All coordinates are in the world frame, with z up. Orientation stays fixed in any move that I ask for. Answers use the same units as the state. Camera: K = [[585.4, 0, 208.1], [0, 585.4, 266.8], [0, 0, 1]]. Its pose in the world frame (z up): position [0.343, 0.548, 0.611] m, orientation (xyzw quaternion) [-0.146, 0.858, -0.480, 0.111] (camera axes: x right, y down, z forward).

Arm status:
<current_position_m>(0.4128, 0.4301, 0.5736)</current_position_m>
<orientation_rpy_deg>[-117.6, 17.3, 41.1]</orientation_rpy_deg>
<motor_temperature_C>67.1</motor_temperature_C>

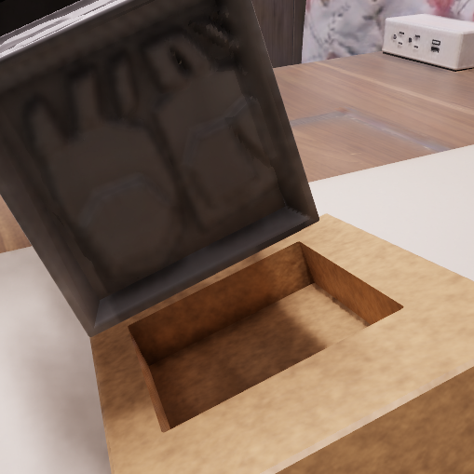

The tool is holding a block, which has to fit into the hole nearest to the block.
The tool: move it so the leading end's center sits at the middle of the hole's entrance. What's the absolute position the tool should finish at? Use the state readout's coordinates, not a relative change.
(0.3956, 0.4303, 0.5517)
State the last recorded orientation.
[-117.6, 17.3, 41.1]
